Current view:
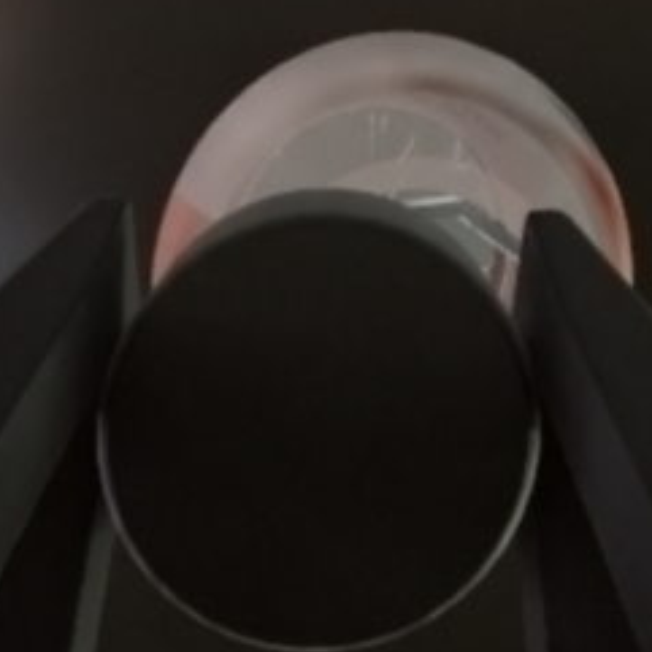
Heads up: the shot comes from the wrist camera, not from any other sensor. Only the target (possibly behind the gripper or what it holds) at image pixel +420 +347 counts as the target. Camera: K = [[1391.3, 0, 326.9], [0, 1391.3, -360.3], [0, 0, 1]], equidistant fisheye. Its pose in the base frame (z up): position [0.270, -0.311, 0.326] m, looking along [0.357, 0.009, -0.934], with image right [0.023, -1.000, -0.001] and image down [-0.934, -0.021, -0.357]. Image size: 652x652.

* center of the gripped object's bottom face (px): (320, 393)
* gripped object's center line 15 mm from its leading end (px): (318, 445)
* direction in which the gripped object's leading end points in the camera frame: [0.01, 0.29, 0.96]
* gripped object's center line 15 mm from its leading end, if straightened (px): (319, 431)
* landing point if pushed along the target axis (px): (321, 363)
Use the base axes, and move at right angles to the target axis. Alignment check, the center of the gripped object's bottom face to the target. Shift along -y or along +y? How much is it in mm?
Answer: -y, 9 mm
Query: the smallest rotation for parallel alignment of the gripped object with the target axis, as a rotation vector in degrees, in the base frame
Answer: [0, 4, 0]
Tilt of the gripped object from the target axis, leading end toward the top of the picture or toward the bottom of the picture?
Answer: up
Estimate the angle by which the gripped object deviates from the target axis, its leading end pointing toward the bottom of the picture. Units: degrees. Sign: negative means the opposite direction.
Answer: -3.9
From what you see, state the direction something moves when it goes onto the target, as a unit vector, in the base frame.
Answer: [0.00, 0.00, -1.00]
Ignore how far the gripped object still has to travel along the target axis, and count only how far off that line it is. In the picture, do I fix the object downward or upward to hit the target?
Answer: Fix it upward in the picture.
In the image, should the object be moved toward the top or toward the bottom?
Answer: Top
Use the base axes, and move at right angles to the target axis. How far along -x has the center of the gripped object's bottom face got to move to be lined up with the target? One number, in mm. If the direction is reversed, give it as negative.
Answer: -2
